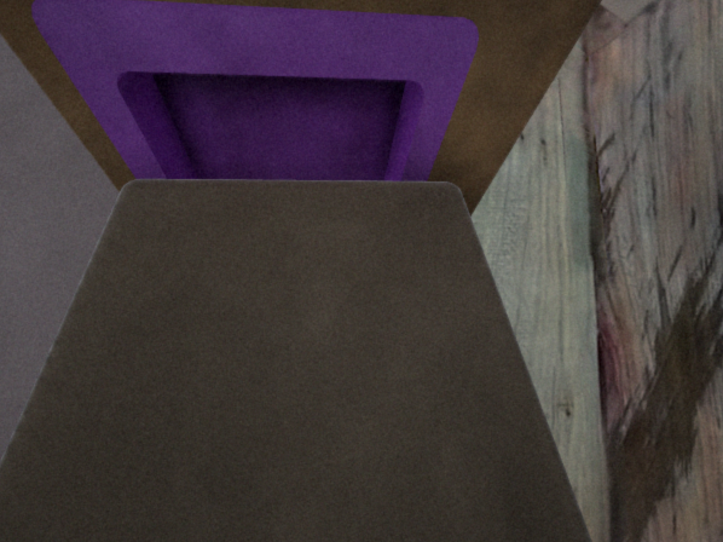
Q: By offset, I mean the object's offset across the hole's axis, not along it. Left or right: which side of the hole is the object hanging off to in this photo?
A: right
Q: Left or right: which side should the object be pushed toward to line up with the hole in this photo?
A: left
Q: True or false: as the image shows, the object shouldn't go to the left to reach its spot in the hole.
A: False
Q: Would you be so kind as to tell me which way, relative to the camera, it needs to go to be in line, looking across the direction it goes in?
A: Toward the camera
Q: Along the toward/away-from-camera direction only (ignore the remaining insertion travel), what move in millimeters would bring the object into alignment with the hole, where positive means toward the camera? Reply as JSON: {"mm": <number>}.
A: {"mm": 4.2}
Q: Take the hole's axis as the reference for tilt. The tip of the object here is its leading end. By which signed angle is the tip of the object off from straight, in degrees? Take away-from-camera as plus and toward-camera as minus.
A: -5°
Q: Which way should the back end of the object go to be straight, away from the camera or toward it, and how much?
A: Toward the camera, 5 degrees.
